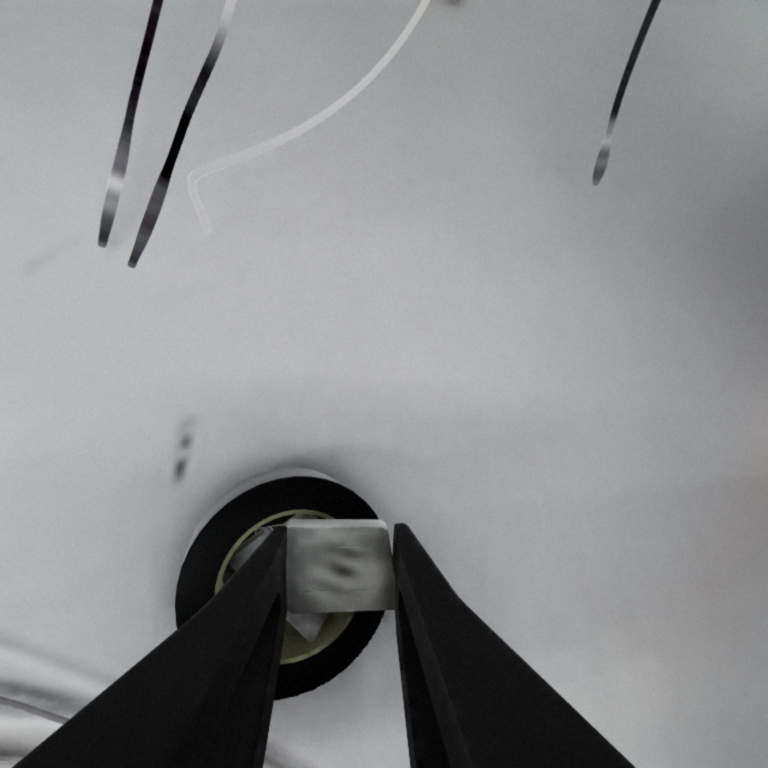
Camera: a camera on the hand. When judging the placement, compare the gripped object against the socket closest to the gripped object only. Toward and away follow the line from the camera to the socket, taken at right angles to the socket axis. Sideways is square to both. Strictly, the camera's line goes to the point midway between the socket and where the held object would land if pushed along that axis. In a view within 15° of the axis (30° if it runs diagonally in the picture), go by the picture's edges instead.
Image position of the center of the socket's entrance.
(294, 585)

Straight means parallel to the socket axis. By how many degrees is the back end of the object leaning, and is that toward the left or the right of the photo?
15°, toward the left.

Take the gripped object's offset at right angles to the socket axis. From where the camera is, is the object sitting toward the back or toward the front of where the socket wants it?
front

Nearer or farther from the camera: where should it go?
farther

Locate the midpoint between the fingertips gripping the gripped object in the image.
(342, 543)

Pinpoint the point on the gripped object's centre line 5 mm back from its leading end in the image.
(341, 563)

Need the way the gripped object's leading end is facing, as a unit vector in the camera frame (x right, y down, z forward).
[-0.07, 0.10, 0.99]

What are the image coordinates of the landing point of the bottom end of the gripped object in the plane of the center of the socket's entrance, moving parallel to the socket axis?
(337, 550)

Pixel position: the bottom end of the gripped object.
(342, 557)

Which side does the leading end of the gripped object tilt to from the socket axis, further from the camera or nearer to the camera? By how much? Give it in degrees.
9° further

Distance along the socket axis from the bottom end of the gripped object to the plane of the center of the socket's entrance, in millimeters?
5.7 mm

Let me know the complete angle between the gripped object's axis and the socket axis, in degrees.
17
